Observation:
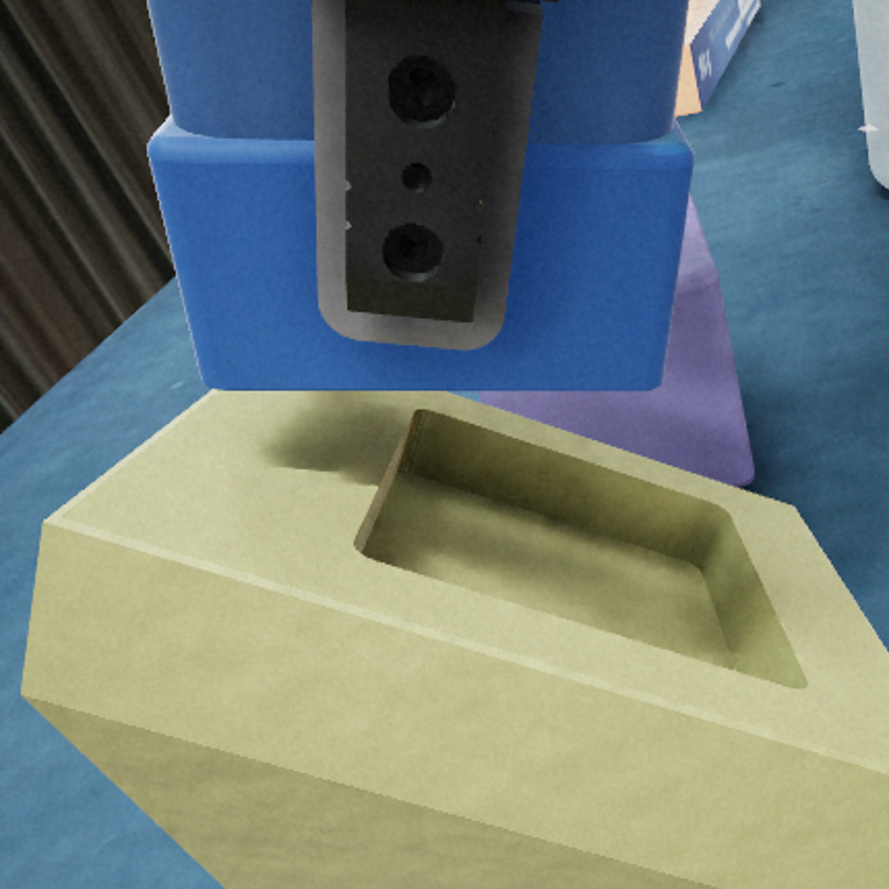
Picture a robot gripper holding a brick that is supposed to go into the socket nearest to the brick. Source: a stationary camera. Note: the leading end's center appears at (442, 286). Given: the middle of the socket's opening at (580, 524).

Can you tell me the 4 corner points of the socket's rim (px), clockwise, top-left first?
(417, 405), (726, 507), (814, 695), (347, 552)

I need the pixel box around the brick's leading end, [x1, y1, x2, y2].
[195, 208, 667, 393]

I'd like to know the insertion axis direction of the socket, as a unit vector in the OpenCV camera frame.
[-0.32, 0.87, 0.38]

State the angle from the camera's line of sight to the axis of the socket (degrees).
68

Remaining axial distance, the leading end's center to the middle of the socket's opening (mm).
28 mm

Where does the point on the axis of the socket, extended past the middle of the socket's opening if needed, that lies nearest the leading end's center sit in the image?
(641, 370)

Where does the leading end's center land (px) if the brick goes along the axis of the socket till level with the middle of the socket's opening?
(397, 439)

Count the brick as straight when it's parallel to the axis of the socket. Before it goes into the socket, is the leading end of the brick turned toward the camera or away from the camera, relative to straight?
away

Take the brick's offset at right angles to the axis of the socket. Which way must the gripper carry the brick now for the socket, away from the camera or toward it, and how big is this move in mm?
Toward the camera, 10 mm.

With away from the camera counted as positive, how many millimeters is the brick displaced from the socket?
10 mm

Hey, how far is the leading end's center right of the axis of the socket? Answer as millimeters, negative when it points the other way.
-34

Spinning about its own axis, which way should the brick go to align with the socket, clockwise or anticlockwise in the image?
It should go clockwise.

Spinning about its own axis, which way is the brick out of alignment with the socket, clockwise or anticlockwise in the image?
It's out anticlockwise.

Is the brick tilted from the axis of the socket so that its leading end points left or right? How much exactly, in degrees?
15° right

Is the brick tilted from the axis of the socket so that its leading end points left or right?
right

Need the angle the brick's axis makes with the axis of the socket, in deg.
23
